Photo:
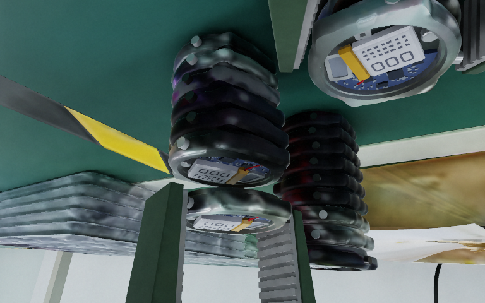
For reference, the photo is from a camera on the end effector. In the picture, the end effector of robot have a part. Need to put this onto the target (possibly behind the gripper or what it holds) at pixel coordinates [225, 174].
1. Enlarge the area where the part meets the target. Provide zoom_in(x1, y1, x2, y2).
zoom_in(120, 90, 310, 280)
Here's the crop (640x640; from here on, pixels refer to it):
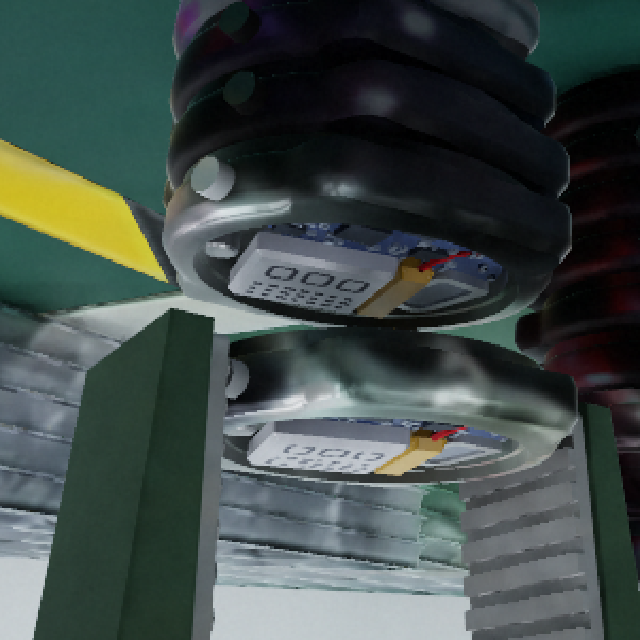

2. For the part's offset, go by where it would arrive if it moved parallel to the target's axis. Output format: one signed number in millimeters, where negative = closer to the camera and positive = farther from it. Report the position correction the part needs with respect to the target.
-10.9

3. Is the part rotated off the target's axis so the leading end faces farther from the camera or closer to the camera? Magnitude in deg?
2° farther

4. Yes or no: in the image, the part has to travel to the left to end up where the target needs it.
Yes

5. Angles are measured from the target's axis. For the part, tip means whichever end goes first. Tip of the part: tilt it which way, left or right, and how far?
3° to the right
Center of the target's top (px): (353, 283)
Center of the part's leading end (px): (374, 376)
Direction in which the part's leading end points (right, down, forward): [0.02, -0.91, 0.42]
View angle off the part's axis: 74°

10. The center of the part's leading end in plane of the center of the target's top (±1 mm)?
No
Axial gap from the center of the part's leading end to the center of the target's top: 0.0082 m
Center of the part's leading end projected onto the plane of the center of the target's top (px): (380, 313)
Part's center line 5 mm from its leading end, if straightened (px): (371, 417)
